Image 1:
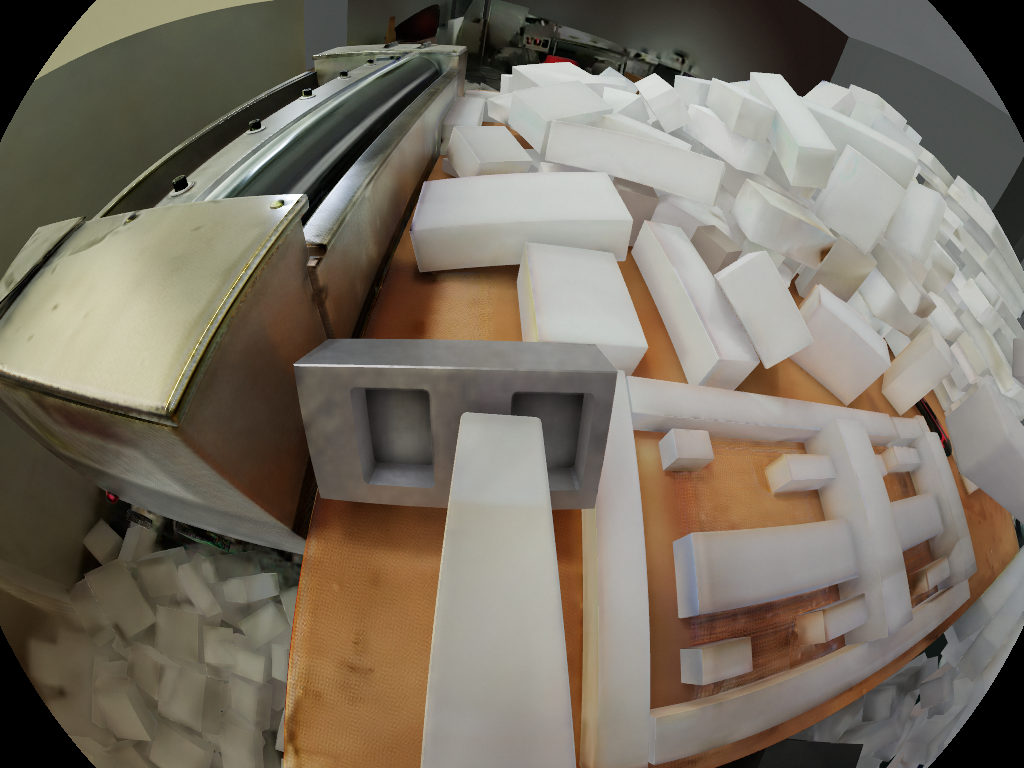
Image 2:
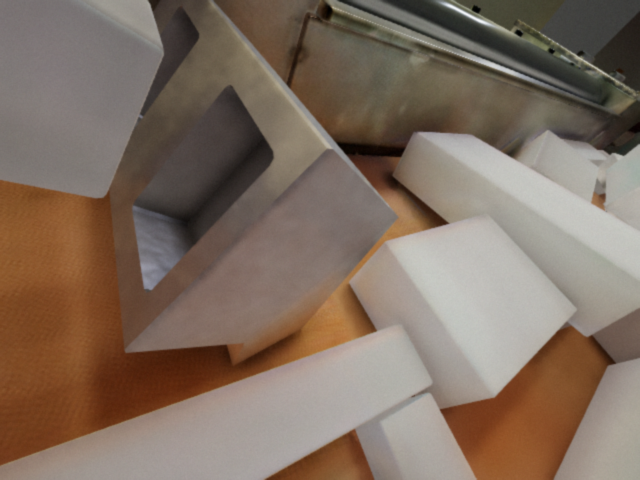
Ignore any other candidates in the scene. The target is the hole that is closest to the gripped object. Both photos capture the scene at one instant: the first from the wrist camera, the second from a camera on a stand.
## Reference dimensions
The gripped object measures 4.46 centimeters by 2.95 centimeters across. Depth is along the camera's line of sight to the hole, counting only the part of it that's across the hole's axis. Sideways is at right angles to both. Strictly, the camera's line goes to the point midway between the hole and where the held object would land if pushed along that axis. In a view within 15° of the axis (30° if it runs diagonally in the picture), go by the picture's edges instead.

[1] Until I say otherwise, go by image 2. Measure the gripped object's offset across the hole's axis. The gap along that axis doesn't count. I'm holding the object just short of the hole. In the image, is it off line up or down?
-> up
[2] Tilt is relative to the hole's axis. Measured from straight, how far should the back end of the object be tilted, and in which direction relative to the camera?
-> 5°, toward the camera
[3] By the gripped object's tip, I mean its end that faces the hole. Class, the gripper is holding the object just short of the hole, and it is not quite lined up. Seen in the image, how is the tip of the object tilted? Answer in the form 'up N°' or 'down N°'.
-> up 9°
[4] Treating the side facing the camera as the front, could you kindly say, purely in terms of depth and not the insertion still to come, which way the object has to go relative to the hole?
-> Toward the front
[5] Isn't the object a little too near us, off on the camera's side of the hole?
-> No
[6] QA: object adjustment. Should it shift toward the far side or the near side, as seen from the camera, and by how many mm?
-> Near side, 19.6 mm
